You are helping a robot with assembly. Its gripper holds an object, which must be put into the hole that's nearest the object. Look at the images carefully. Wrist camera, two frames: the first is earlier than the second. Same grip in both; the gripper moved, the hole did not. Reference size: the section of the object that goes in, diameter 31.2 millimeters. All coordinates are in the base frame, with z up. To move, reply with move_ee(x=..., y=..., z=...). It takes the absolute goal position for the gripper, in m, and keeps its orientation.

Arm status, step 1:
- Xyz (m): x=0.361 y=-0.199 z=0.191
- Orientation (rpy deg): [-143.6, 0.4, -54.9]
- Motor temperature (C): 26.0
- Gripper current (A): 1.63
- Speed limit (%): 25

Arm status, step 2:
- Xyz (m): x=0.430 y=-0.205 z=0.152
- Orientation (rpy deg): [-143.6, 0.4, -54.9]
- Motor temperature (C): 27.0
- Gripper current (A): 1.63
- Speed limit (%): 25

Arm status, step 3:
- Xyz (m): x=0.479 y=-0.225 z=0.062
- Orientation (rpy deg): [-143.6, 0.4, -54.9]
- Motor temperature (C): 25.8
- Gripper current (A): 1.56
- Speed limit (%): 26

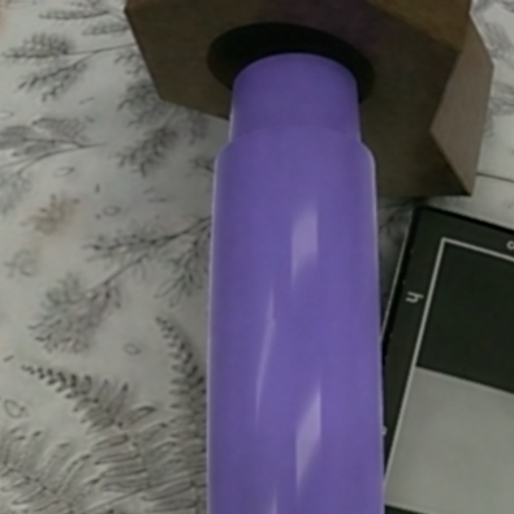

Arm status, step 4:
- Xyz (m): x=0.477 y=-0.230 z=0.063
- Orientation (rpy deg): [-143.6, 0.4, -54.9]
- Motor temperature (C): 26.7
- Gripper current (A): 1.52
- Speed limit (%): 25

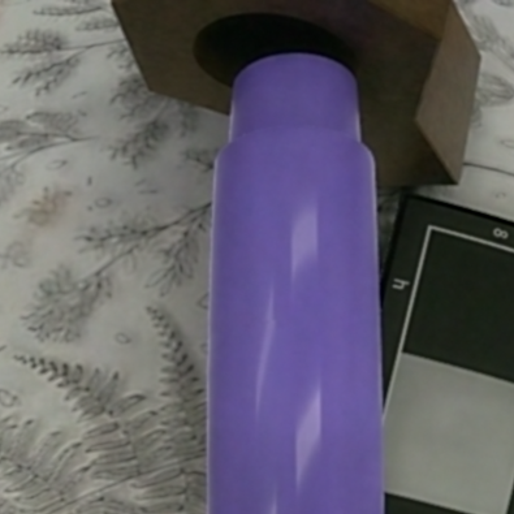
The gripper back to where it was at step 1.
move_ee(x=0.361, y=-0.199, z=0.191)
